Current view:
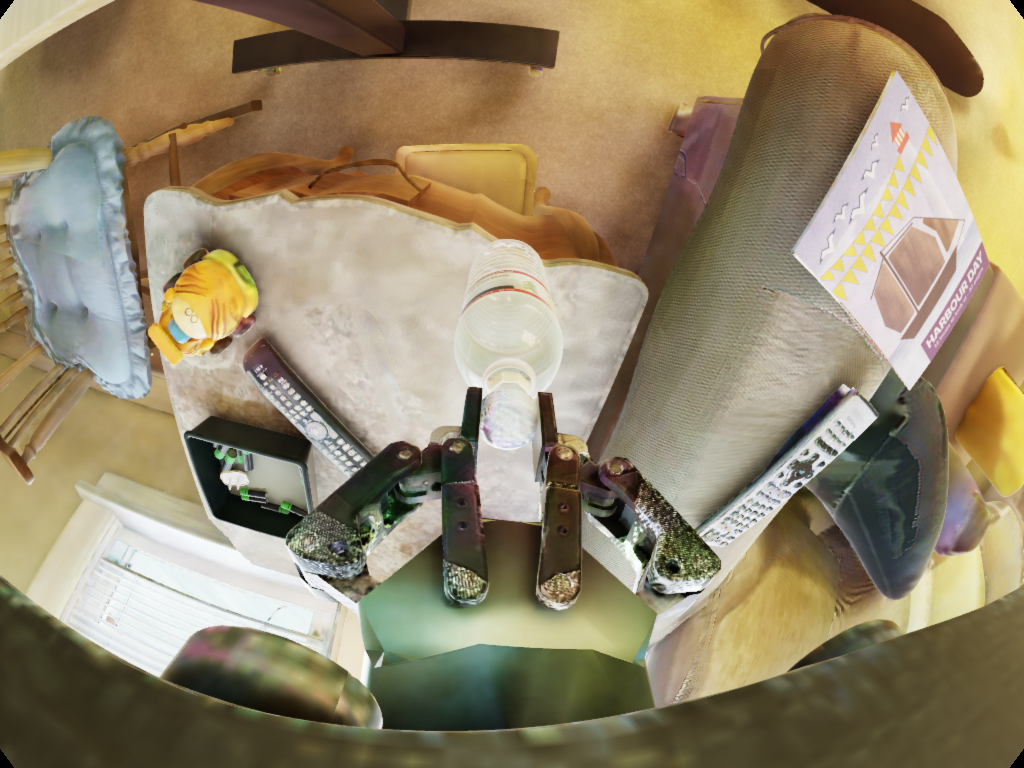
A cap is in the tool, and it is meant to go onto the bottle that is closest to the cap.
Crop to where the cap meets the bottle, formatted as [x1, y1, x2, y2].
[450, 320, 580, 450]
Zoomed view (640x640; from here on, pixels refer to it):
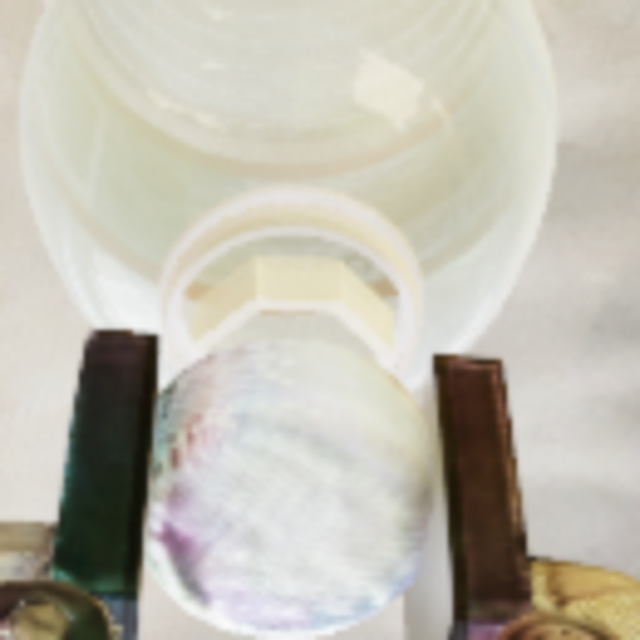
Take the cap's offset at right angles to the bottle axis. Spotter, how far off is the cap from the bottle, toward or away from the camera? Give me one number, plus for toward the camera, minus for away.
+5.9 mm
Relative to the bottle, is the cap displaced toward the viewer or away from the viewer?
Toward the viewer
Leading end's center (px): (284, 459)
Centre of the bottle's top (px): (291, 383)
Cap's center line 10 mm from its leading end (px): (285, 528)
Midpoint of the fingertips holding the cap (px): (283, 420)
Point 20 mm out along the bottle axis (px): (293, 510)
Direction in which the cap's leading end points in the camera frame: [-0.01, -0.55, 0.84]
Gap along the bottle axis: 19.9 mm
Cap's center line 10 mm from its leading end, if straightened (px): (285, 529)
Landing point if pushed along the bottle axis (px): (283, 334)
